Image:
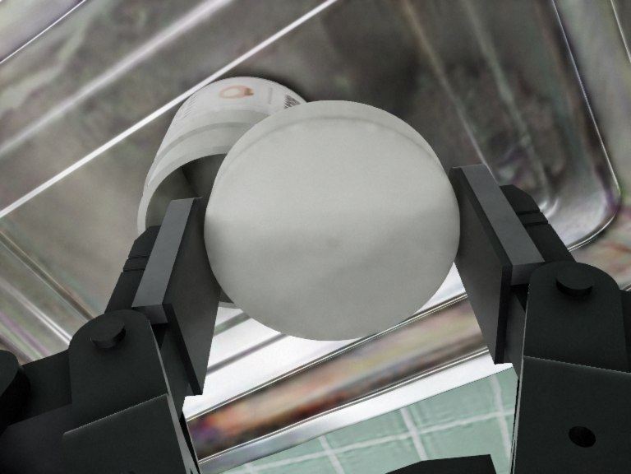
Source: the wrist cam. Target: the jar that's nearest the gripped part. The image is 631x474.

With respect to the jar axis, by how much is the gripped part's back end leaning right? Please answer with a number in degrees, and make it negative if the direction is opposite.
-1

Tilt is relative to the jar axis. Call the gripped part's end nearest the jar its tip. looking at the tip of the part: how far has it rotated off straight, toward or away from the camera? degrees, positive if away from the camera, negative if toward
+3°

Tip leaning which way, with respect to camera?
Away from the camera.

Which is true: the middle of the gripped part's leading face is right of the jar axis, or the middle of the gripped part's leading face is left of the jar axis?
right

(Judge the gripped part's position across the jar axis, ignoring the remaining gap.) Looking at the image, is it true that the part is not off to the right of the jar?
No

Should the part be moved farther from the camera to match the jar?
Yes

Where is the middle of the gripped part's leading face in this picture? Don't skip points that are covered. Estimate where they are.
[330, 217]

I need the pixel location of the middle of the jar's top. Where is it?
[236, 234]

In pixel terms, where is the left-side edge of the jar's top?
[136, 230]

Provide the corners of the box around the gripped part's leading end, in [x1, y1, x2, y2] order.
[211, 99, 449, 312]

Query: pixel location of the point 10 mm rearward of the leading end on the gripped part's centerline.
[332, 239]

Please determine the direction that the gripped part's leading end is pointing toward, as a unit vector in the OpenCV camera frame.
[-0.02, -0.50, 0.87]

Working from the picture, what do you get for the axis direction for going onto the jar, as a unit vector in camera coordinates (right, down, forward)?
[-0.02, -0.55, 0.83]

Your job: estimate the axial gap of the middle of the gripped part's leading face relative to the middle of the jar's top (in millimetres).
5 mm

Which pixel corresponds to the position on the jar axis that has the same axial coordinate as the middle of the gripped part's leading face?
[234, 246]

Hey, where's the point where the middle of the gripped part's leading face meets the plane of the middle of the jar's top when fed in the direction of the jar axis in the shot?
[329, 206]

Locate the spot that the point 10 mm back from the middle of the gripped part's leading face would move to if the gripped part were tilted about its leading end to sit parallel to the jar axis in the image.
[332, 242]
